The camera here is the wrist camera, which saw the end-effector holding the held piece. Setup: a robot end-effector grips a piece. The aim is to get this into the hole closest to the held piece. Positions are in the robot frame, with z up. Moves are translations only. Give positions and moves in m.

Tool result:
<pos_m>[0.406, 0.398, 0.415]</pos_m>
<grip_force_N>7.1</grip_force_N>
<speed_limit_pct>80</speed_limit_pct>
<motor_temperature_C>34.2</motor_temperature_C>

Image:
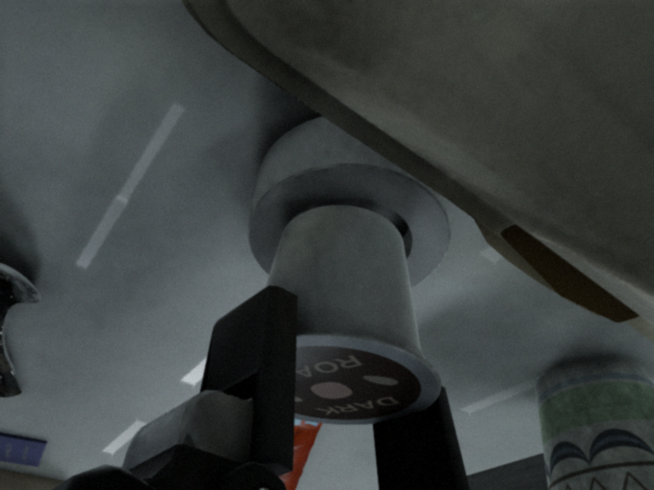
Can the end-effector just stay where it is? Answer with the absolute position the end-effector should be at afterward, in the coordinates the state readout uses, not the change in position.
[0.406, 0.398, 0.415]

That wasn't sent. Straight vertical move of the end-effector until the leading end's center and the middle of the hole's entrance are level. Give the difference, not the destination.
[0.000, 0.000, -0.004]
